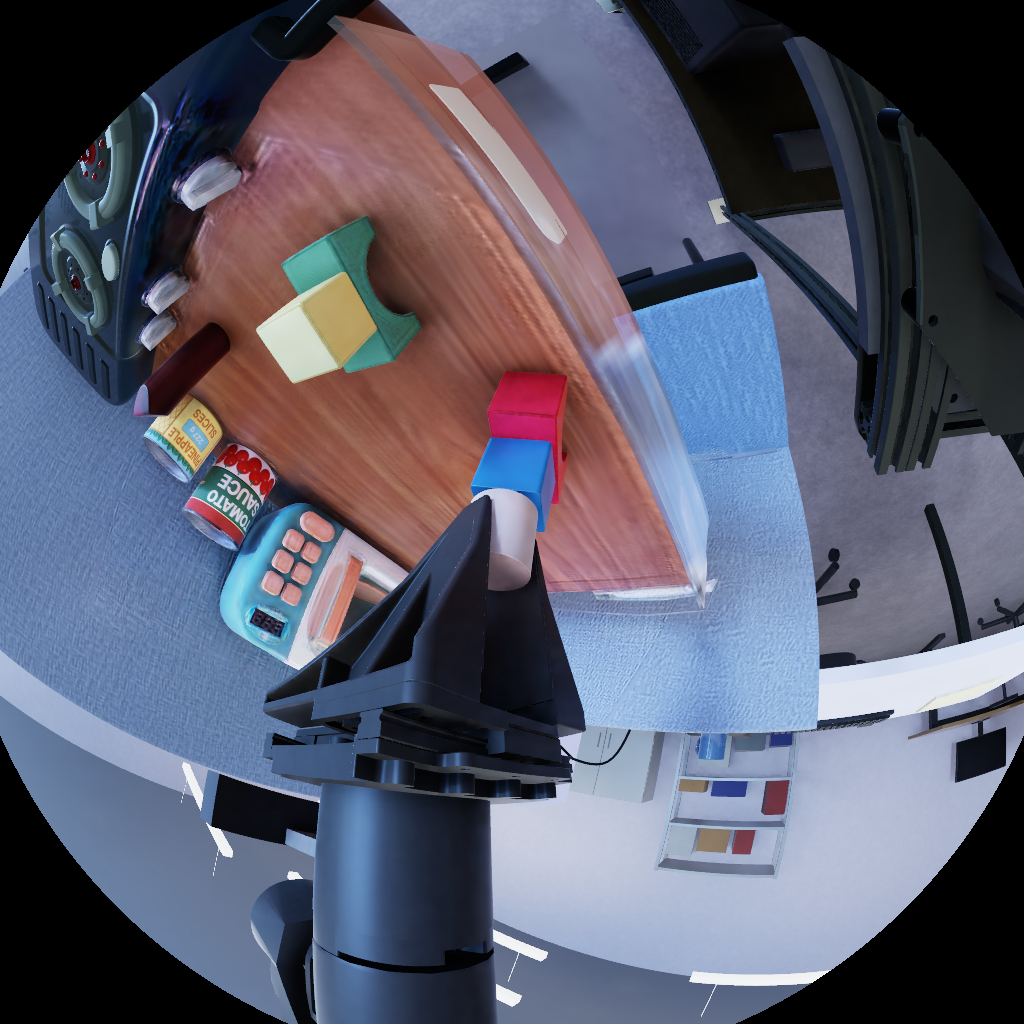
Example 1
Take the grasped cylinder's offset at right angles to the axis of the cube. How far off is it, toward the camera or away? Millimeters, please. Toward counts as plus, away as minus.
+2.9 mm

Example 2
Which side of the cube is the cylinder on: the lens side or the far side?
the lens side

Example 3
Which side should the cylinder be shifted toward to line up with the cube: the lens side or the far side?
the far side

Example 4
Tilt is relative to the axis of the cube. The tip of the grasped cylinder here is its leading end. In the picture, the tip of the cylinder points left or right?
left

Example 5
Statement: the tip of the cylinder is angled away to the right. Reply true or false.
false

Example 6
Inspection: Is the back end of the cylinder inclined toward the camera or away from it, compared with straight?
The back end is inclined 6° toward the camera.

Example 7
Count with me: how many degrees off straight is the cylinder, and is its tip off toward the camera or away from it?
6 degrees, away from the camera.

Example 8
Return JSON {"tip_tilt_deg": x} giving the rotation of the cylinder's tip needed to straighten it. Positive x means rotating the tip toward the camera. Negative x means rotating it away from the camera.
{"tip_tilt_deg": 6}

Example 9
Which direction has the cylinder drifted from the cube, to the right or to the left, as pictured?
It has drifted to the left.
